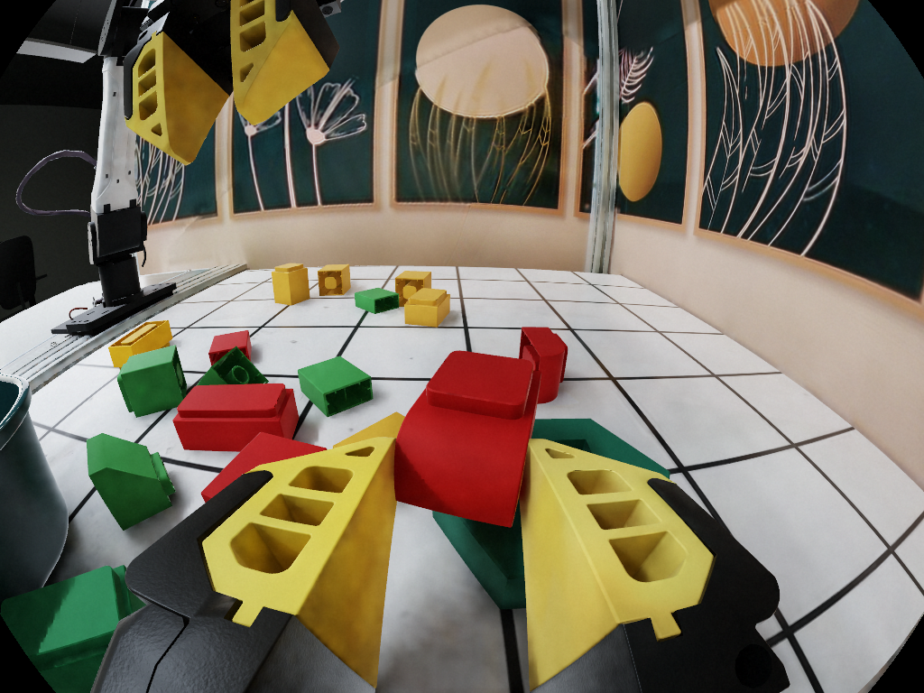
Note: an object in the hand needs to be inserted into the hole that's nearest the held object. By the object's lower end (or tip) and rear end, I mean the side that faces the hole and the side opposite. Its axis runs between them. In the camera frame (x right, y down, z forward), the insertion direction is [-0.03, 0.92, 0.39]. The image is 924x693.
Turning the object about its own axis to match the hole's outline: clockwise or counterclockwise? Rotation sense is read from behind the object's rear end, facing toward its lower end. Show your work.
Across its lower end, its midline runs from (423, 445) to (525, 465)
Matched to the hole, that would run from (419, 454) to (525, 456)
So it's rolled about 16° clockwise
=> counterclockwise
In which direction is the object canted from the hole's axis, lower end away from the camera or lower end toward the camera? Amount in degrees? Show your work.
If it were straight, the object would be seen about 50° from end-on
It's seen about 49° from end-on
Its rear end leans 50 - 49 = 1° toward the camera, so its lower end points away from the camera
=> 1° away
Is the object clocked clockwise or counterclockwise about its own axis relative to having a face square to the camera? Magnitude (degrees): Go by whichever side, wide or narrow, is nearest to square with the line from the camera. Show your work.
Across its lower end, its midline runs from (423, 445) to (525, 465)
Square to the camera, that would run from (420, 452) to (526, 458)
So it's rolled about 12° clockwise
=> 12° clockwise
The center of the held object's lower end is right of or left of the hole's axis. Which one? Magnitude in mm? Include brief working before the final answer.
Lower end at (473, 456), hole at (561, 479)
Gap along the axis ≈ 22.1 mm
Pushed straight in, it lands at (470, 505)
Its miss has a component of 85.9 px left
Scale that way ≈ 2.84 px/mm
Offset = 85.9 / 2.84 = 30.2 mm
=> 30.2 mm left
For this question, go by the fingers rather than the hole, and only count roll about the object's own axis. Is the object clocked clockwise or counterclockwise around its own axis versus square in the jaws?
clockwise
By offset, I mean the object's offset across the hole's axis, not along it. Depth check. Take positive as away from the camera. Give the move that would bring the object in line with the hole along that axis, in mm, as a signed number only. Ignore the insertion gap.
+20.1
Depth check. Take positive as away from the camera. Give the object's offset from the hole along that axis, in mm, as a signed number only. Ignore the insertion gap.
-20.1
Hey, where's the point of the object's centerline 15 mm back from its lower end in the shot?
(475, 415)
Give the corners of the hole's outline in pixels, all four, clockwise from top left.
(511, 440), (585, 439), (622, 524), (526, 532)
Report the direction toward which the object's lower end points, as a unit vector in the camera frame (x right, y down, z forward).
[-0.02, 0.91, 0.41]
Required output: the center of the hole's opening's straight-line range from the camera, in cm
14.1 cm
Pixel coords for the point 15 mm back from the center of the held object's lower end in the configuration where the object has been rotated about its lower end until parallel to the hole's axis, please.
(475, 414)
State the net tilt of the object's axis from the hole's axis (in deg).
1
